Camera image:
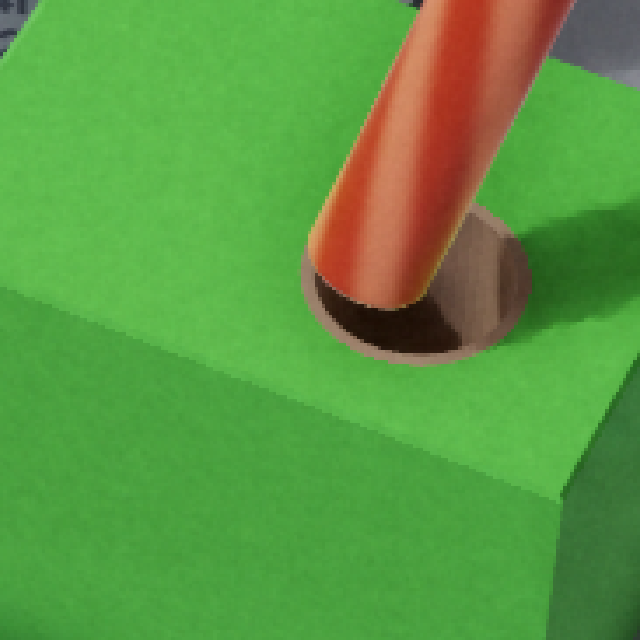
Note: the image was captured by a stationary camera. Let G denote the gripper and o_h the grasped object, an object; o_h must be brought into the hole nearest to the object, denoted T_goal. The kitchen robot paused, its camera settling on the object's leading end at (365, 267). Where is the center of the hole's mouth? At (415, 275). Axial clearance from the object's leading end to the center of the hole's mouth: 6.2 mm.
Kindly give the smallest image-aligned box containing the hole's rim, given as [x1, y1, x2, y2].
[314, 198, 516, 354]

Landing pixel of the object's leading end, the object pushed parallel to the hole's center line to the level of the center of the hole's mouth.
(361, 327)

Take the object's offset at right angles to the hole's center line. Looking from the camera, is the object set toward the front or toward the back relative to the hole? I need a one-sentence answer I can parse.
It is set toward the front.

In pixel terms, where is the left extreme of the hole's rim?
(314, 267)

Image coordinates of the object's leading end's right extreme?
(425, 288)

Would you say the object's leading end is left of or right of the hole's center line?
left

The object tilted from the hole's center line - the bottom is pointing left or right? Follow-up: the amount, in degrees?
left, 18°

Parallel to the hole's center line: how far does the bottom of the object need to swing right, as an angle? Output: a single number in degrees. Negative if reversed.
18

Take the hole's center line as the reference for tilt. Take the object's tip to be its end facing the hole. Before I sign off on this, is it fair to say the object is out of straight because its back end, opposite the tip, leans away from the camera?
Yes

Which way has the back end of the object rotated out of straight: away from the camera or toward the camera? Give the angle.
Away from the camera, 13°
